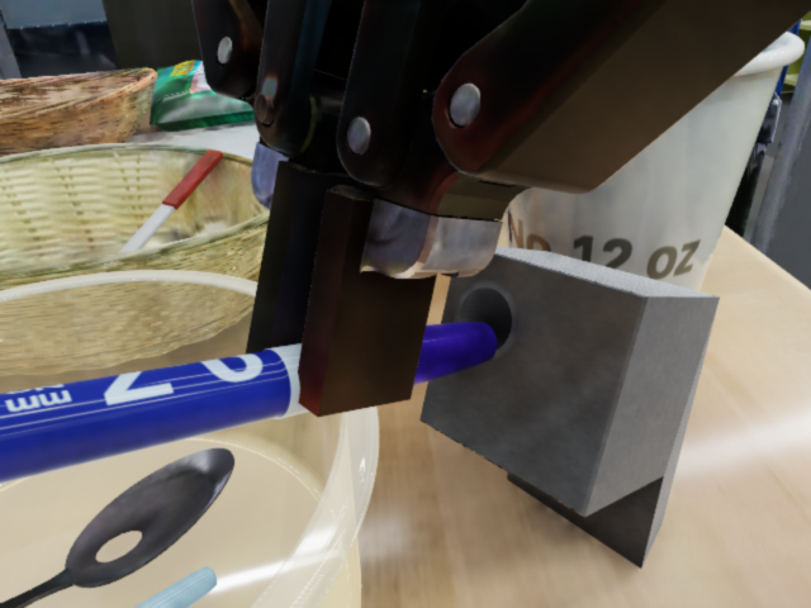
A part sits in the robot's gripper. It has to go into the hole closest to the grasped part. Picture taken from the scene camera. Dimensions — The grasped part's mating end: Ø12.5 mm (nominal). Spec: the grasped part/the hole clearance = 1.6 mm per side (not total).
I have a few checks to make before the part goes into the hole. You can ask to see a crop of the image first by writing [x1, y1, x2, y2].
[380, 230, 560, 410]
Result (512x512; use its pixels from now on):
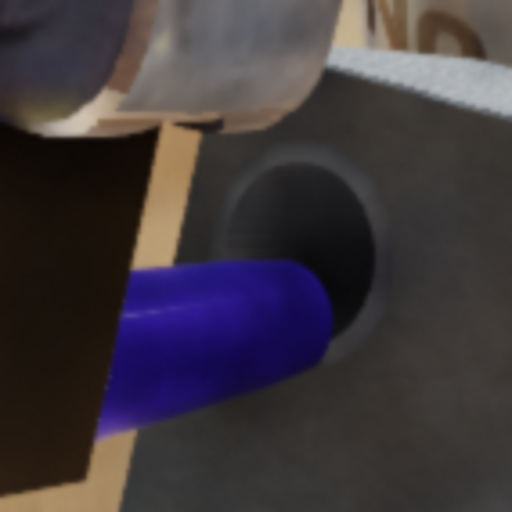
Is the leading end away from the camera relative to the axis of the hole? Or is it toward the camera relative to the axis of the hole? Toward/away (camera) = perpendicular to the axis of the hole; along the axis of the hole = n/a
Toward
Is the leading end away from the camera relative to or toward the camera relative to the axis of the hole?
Toward
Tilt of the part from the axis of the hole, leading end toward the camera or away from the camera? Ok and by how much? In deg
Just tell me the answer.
Toward, 1.6 degrees
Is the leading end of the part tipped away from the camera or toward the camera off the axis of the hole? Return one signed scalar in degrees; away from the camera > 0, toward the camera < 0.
-1.6
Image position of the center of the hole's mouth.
(297, 254)
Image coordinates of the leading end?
(286, 317)
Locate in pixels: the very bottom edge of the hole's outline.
(304, 347)
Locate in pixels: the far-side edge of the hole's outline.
(225, 260)
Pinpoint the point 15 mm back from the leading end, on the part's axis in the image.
(162, 342)
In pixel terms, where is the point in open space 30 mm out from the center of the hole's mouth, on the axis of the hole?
(46, 265)
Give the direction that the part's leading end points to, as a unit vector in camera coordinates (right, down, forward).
[0.72, -0.08, 0.69]
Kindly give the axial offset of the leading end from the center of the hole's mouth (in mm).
5.1 mm
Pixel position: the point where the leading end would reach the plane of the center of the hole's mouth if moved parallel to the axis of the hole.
(323, 313)
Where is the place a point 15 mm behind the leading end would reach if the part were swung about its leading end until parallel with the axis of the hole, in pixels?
(165, 327)
